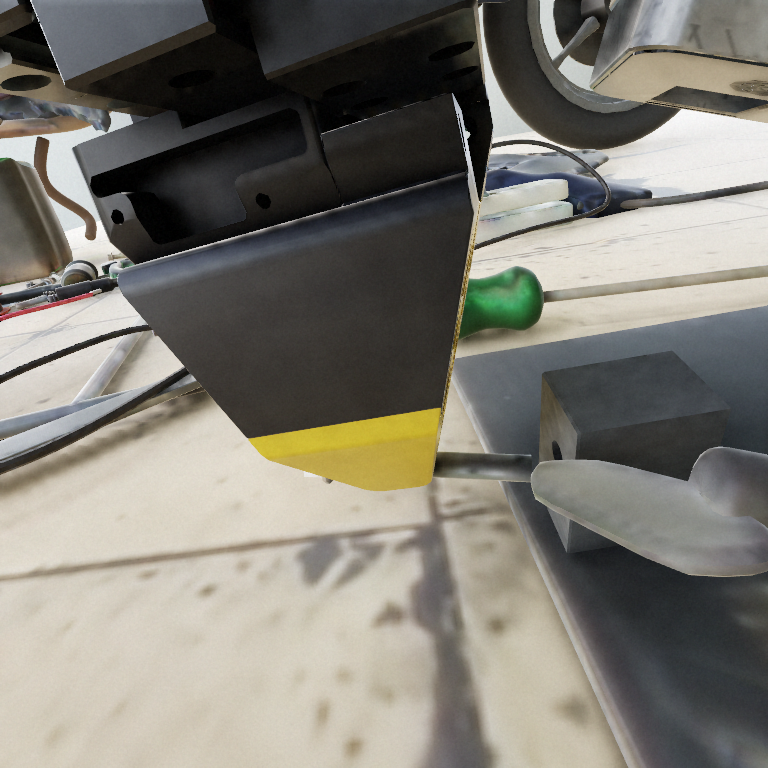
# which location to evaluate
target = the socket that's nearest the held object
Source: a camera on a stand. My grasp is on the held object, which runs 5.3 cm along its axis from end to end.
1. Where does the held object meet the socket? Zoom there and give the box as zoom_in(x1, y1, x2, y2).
zoom_in(430, 380, 620, 570)
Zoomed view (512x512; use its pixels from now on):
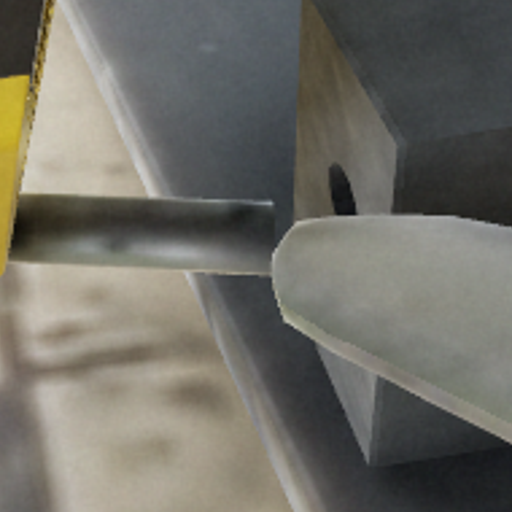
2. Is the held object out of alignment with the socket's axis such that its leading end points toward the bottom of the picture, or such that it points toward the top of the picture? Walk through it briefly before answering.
Leading end at [272, 238]
10 mm back along its center line: [150, 233]
If it were straight, that would be at [154, 258]
The difference has a component of 25.0 px toward the top of the picture
At about 12.07 px/mm, that's 25.0 / 12.07 = 2.1 mm
Its back end leans asin(2.1 / 10) = 12° that way, so its leading end points toward the bottom of the picture
Final answer: Down
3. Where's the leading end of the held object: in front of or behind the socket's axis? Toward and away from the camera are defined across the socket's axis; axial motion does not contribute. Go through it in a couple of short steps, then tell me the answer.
Leading end at [272, 238], socket at [343, 202]
Gap along the axis ≈ 6.0 mm
Pushed straight in, it lands at [343, 227]
Its miss has a component of 5.8 px away from the viewer
Scale that way ≈ 3.37 px/mm
Offset = 5.8 / 3.37 = 1.7 mm
Final answer: Behind
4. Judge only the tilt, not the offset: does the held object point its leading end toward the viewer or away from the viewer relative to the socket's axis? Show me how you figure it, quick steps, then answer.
If it were straight, the held object would be seen about 77° from end-on
It's seen about 86° from end-on
Its back end leans 86 - 77 = 9° away from the viewer, so its leading end points toward the viewer
Final answer: Toward
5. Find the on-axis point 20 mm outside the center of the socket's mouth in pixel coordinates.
[104, 241]
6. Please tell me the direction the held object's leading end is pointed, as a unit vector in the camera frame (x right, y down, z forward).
[0.98, 0.01, -0.20]
